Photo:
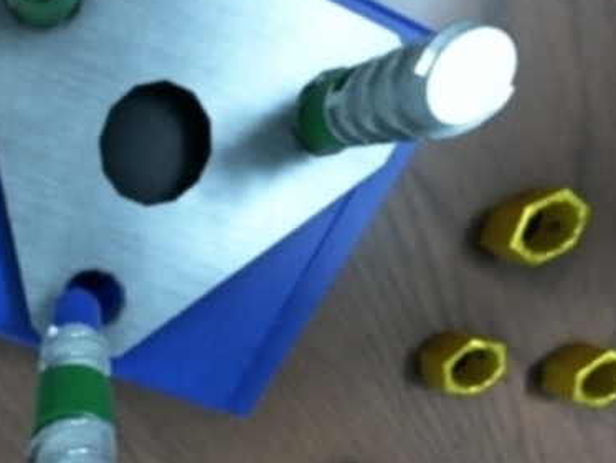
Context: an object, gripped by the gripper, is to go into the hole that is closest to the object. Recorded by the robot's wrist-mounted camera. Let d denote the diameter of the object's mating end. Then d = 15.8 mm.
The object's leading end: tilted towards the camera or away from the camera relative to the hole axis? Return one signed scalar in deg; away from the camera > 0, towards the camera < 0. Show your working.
Leading end at (76, 304)
50 mm back along its center line: (73, 422)
If it were straight, that would be at (75, 366)
The difference has a component of 61.6 px away from the camera
At about 3.73 px/mm, that's 61.6 / 3.73 = 16.5 mm
Its rear end leans asin(16.5 / 50) = 19° that way, so its leading end points towards the camera
Final answer: -19
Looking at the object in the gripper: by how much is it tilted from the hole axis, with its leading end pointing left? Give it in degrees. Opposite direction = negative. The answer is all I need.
-2
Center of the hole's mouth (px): (92, 300)
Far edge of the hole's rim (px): (94, 330)
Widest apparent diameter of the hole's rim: 64 px
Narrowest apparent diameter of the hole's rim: 61 px
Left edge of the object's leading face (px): (55, 305)
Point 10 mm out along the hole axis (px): (93, 308)
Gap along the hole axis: 5.7 mm
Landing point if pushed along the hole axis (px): (76, 300)
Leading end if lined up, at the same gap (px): (93, 305)
